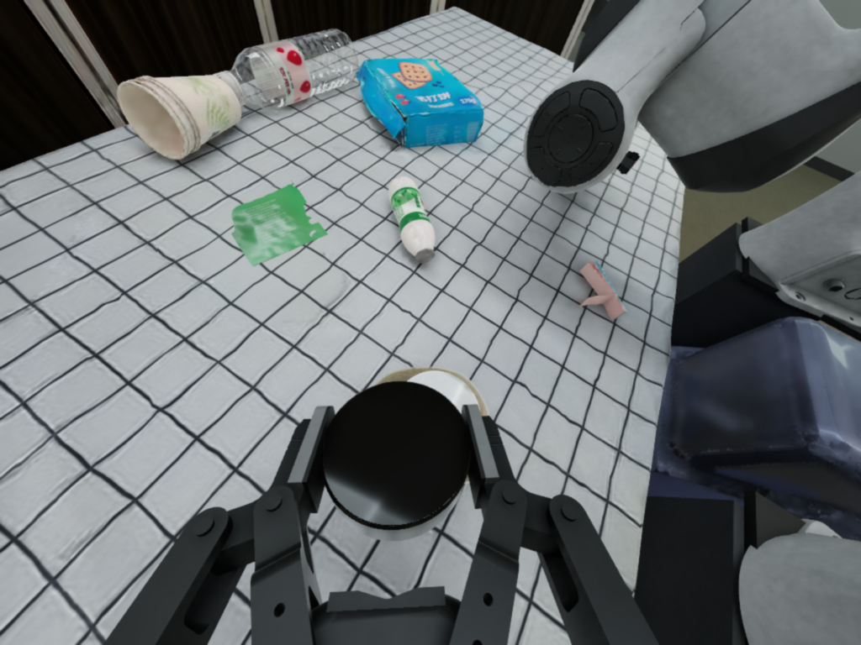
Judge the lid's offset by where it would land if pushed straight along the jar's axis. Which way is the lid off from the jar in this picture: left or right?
left
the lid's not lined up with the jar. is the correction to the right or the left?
to the right
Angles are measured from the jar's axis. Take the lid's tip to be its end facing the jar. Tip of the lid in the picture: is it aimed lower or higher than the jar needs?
lower
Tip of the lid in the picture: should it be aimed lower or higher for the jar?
higher
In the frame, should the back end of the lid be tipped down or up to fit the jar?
down
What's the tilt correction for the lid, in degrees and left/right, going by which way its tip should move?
6° left
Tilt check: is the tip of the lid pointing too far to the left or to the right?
right
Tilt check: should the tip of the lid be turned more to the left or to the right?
left
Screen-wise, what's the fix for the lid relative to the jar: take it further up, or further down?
Take it further up on the screen.
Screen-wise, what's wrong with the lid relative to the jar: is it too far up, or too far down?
It's too far down on the screen.
